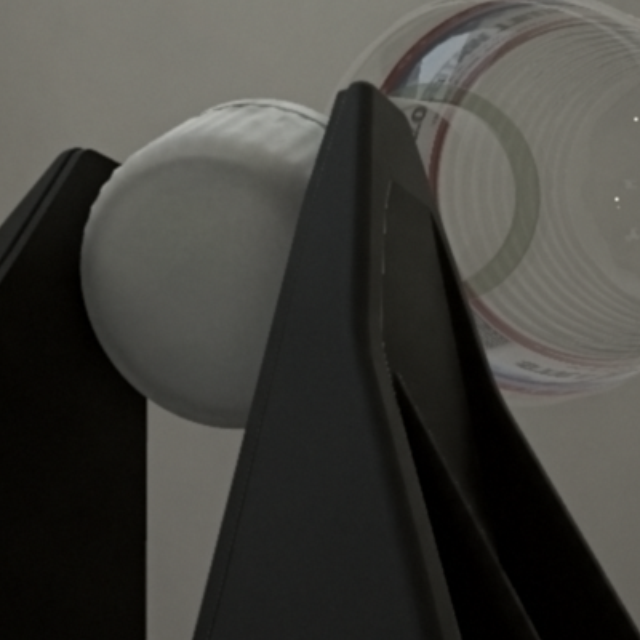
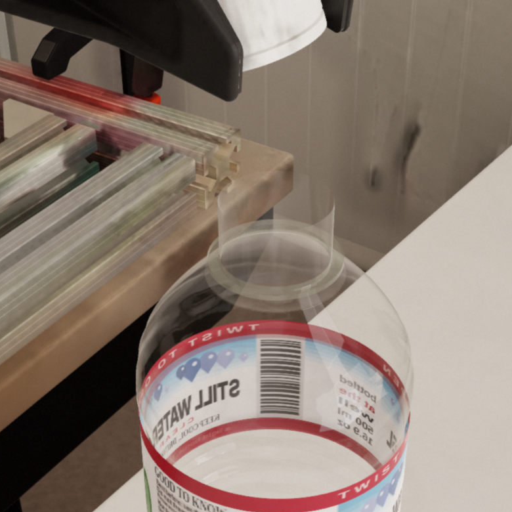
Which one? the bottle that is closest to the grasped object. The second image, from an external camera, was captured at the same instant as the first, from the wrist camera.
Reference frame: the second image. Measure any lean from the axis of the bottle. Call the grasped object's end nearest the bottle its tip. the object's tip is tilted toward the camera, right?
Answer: yes
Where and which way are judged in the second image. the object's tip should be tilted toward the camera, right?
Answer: no
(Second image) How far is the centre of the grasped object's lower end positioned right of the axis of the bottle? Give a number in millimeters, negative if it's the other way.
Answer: -4.0
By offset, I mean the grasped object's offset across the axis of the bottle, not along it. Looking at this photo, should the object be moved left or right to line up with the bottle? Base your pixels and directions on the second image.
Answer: It should be moved right.
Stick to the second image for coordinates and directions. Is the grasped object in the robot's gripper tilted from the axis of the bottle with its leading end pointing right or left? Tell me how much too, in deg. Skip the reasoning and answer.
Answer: Right, 17°
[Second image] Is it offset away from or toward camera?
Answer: Away
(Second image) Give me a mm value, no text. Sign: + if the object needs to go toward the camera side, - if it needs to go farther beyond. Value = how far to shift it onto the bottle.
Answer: 2.1
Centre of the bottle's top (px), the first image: [428, 193]
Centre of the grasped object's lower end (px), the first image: [267, 238]
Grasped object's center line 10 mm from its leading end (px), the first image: [233, 270]
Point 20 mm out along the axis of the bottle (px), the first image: [364, 195]
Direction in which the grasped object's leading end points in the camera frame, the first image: [0.32, -0.16, 0.93]
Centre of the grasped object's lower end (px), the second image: [255, 44]
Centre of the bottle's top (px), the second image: [275, 254]
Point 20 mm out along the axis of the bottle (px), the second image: [275, 173]
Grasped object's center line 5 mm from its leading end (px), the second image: [248, 19]
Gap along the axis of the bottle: 47.3 mm
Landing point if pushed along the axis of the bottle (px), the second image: [256, 249]
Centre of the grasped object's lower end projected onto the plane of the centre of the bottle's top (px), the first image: [444, 223]
